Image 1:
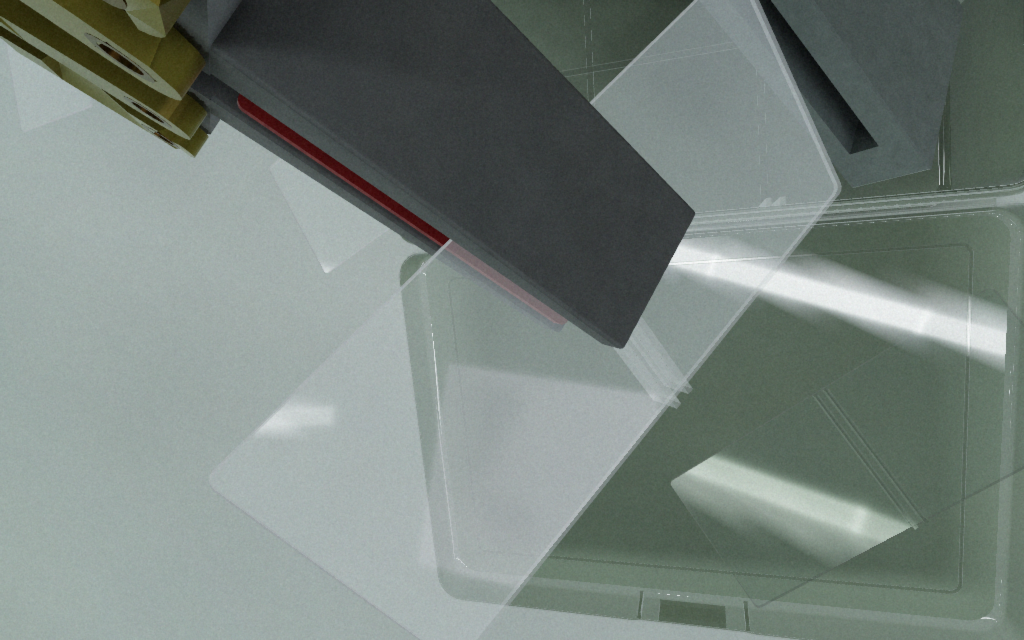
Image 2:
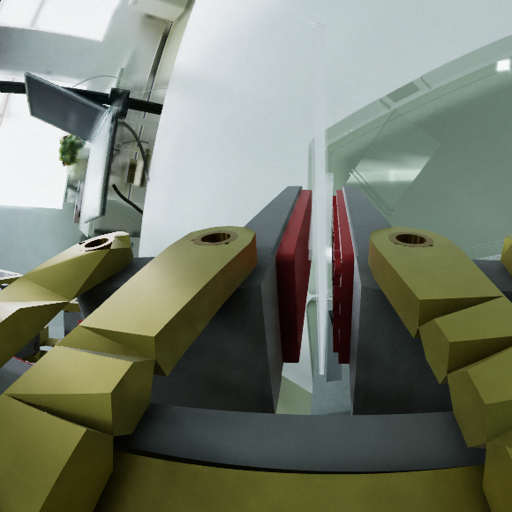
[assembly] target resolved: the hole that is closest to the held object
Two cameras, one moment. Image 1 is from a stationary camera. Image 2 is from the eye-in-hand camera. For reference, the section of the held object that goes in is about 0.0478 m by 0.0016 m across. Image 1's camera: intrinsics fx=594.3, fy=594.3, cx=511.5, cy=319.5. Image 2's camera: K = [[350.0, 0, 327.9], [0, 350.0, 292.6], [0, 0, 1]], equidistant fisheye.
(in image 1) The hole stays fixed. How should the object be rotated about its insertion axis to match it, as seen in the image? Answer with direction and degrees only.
counterclockwise 3 degrees

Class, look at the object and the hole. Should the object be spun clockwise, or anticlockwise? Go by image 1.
anticlockwise

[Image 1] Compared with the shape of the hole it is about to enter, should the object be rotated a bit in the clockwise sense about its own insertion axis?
No

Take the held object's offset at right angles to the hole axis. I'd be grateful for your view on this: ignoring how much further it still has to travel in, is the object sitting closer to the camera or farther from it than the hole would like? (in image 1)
closer

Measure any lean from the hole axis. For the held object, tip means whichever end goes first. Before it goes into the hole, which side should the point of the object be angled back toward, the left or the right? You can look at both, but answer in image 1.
It should be angled back toward the left.

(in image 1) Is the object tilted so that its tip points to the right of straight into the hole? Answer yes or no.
yes
